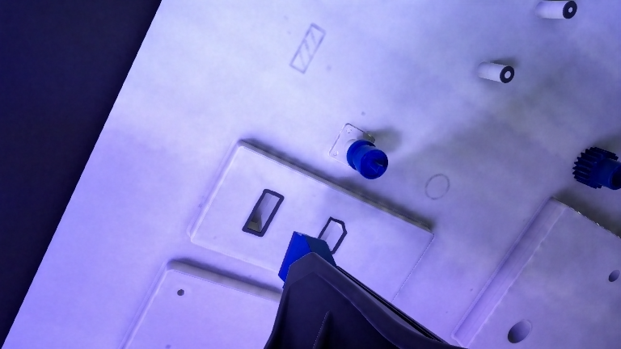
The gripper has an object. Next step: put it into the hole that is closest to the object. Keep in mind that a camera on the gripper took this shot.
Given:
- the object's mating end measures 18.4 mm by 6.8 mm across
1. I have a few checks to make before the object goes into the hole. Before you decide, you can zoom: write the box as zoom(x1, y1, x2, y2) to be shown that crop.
zoom(220, 180, 350, 310)
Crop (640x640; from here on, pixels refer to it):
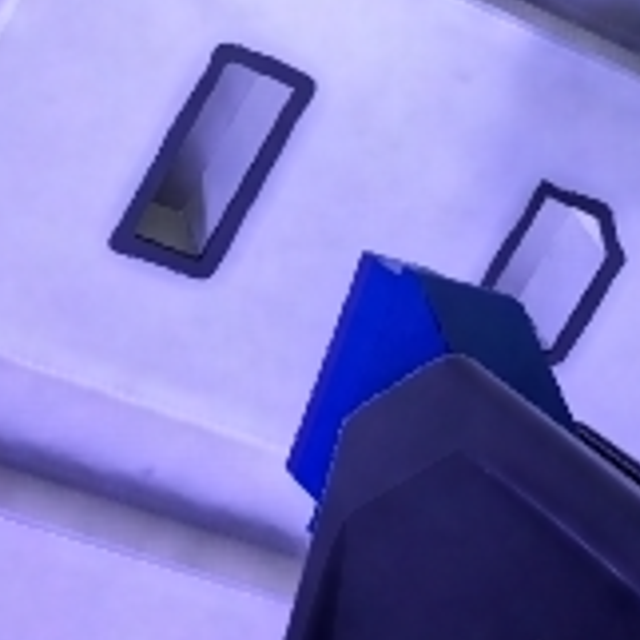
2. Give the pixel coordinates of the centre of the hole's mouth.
[214, 162]
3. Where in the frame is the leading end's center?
[359, 368]
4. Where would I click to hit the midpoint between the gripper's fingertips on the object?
[464, 416]
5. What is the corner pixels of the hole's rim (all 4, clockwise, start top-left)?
[228, 59], [299, 89], [200, 262], [130, 235]
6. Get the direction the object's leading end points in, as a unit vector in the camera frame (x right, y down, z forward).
[-0.43, -0.17, 0.89]
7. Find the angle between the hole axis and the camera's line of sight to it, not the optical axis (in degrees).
28°
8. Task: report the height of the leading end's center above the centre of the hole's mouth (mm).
34.8 mm
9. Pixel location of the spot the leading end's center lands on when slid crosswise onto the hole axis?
[296, 354]
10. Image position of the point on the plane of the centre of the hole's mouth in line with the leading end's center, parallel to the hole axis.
[268, 177]
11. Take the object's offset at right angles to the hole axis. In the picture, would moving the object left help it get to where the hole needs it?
Yes
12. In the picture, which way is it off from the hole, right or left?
right
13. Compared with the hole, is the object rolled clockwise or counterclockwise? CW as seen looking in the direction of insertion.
counterclockwise
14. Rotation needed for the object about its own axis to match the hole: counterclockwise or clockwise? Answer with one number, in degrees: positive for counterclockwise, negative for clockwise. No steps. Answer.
-5
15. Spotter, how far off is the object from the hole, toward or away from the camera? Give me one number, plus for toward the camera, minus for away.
-3.8 mm
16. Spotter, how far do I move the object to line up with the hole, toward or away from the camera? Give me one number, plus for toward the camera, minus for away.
+3.8 mm
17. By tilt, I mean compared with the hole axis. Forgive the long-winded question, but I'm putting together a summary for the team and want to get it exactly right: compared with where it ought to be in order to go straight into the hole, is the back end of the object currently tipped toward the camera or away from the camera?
Toward
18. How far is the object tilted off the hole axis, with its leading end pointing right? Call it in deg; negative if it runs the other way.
-12
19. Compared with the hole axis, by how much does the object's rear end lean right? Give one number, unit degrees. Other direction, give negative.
12
